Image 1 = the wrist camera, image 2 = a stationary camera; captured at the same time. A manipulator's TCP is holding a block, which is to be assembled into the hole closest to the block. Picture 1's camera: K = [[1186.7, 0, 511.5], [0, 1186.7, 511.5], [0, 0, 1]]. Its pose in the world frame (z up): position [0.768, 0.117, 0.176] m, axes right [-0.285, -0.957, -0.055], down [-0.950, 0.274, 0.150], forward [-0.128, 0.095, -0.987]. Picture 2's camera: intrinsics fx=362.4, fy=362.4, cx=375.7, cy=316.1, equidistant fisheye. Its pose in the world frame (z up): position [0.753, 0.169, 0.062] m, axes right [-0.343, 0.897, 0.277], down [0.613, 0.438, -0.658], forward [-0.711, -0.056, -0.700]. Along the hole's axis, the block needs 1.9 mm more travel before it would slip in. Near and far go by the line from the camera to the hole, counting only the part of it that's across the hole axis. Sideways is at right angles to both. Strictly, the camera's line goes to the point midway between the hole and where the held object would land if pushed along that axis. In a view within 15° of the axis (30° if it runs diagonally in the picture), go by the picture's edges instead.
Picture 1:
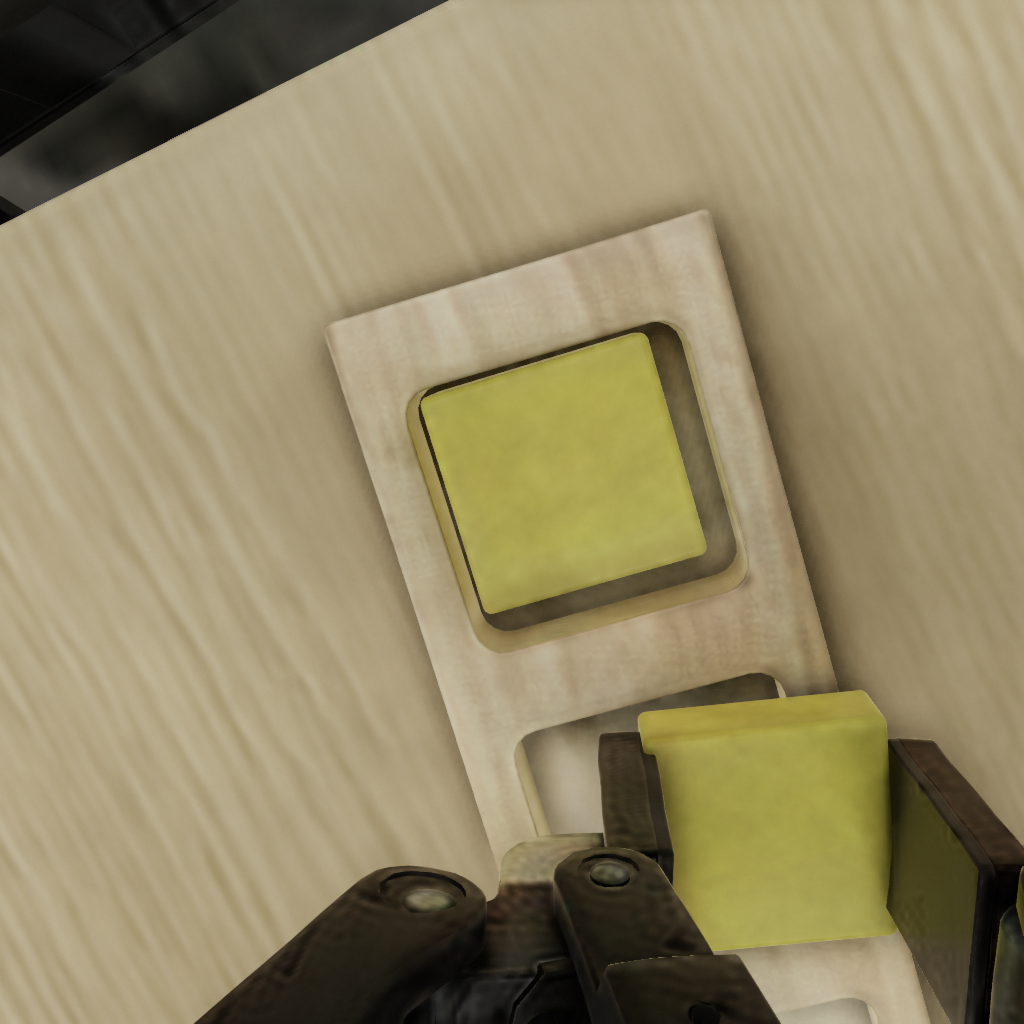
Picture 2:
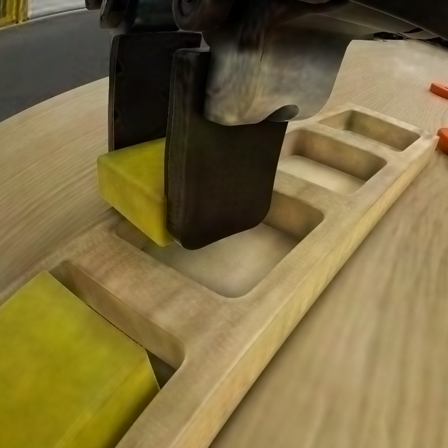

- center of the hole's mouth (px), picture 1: (678, 828)
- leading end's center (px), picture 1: (758, 803)
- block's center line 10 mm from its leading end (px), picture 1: (772, 838)
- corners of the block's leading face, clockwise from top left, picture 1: (636, 709), (865, 686), (877, 894), (656, 915)
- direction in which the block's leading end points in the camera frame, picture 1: [0.02, -0.22, 0.98]
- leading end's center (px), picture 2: (181, 197)
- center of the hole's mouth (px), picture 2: (220, 217)
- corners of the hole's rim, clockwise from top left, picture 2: (105, 228), (213, 166), (330, 214), (237, 304)
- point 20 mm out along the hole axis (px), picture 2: (224, 137)
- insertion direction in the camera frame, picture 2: [-0.28, 0.66, 0.70]
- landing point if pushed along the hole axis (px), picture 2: (181, 204)
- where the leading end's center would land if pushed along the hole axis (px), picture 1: (756, 798)
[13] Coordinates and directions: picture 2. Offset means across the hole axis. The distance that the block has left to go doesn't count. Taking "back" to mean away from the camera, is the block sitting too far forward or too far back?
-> too far back
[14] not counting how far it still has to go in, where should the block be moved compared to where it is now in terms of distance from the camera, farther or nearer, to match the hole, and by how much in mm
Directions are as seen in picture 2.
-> nearer, 7.1 mm
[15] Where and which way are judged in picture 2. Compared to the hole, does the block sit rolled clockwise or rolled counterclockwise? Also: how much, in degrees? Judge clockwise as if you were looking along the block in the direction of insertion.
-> 10° clockwise
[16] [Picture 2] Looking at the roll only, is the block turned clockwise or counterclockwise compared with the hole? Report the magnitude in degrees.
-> 10° clockwise
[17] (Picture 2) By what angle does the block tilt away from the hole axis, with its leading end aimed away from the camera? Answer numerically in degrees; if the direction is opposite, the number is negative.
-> -4
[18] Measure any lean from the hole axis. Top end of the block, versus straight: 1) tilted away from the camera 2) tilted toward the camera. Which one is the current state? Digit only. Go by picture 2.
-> 1
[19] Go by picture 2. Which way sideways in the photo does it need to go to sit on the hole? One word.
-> right
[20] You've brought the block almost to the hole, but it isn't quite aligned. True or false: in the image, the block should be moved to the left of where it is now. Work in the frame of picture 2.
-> False
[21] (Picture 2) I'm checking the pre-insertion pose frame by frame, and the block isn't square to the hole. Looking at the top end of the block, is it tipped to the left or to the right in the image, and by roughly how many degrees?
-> To the right, about 2°
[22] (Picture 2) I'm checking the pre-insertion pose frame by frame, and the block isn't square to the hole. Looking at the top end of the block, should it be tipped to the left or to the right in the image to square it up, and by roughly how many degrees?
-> To the left, about 2°
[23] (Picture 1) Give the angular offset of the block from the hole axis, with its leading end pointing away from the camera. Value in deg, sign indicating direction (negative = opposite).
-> -4
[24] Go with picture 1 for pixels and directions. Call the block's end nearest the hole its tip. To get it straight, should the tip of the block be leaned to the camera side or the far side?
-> Lean it 4° to the far side.
